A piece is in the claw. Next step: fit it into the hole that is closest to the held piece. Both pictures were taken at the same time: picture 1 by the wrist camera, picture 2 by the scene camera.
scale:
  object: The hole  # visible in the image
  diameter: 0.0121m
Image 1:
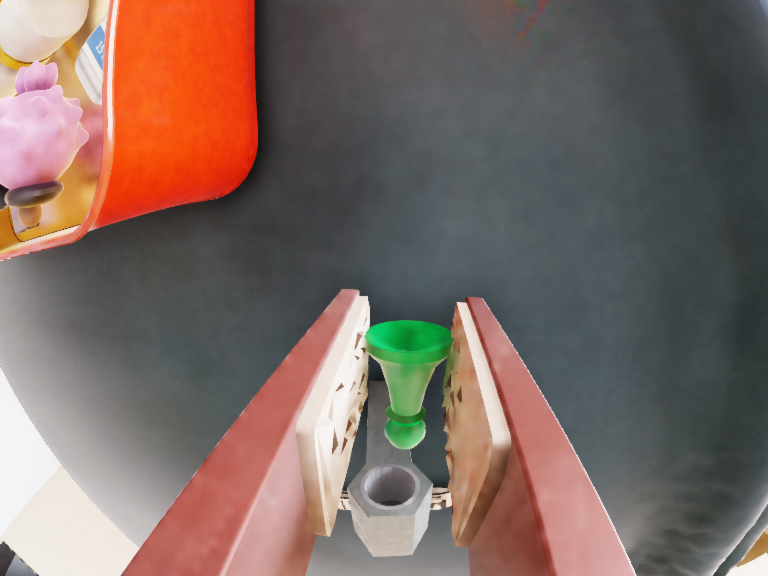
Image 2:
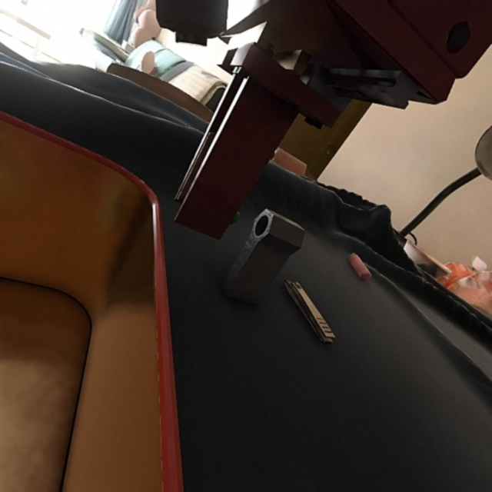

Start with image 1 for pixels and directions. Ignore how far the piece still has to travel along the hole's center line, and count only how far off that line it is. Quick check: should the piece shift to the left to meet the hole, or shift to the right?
It should shift to the left.
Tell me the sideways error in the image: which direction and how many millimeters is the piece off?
Right, 3 mm
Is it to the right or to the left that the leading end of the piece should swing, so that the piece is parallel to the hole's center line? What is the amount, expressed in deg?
right, 2 degrees
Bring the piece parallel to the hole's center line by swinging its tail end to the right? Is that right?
no
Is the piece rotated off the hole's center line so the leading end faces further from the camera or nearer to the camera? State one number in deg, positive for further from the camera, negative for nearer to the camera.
-7
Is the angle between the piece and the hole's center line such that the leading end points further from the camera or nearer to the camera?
nearer
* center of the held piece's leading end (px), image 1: (404, 443)
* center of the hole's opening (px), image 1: (390, 485)
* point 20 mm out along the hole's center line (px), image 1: (388, 428)
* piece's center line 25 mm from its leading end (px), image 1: (408, 341)
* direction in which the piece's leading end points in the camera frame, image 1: [-0.01, 0.97, 0.23]
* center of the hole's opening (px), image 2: (261, 225)
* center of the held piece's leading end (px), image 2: (238, 219)
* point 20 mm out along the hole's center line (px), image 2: (230, 211)
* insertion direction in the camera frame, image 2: [0.81, 0.33, 0.47]
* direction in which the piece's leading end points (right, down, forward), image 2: [0.88, 0.24, 0.41]
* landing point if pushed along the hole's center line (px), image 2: (256, 227)
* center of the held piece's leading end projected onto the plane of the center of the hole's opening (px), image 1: (403, 476)
